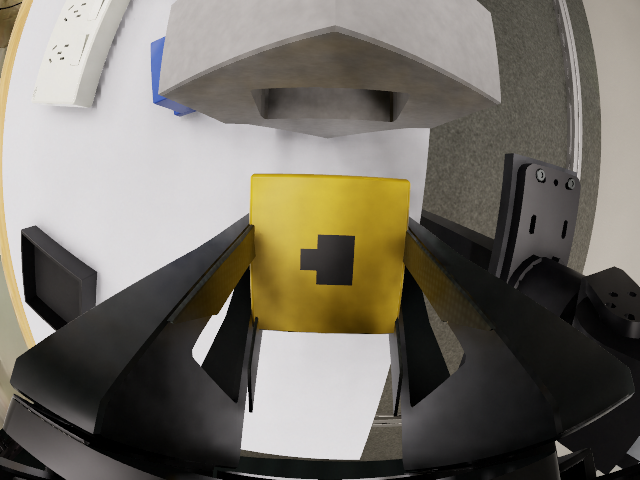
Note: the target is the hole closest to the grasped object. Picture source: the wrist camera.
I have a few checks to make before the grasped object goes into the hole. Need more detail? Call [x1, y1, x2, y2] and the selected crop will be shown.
[200, 0, 540, 340]
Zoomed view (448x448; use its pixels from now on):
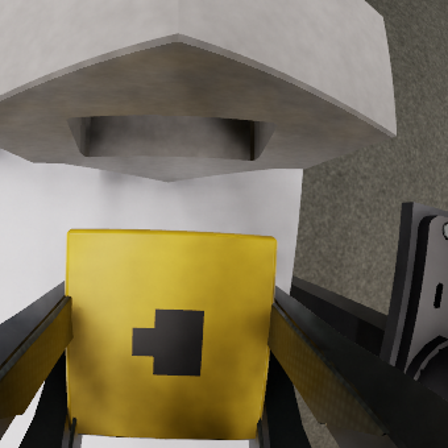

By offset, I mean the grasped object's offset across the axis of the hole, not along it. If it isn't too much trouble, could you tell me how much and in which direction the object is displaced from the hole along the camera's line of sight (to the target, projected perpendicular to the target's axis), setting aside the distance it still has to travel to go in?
2.3 mm toward the camera

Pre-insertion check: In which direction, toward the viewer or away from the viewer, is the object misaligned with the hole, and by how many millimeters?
Toward the viewer, 2.3 mm

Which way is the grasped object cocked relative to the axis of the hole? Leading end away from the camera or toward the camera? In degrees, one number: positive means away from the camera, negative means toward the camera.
4

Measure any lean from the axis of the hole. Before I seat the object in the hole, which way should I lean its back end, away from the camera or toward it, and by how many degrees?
Away from the camera, by 4 degrees.

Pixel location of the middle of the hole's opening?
[170, 140]

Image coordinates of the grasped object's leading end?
[170, 235]

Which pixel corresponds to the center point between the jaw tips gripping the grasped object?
[168, 299]

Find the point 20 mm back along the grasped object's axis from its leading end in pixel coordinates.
[167, 312]

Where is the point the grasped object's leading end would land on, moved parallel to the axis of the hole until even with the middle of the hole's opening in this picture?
[172, 138]

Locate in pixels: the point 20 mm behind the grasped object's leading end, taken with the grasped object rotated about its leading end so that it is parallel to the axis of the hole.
[168, 311]

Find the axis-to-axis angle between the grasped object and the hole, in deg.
4
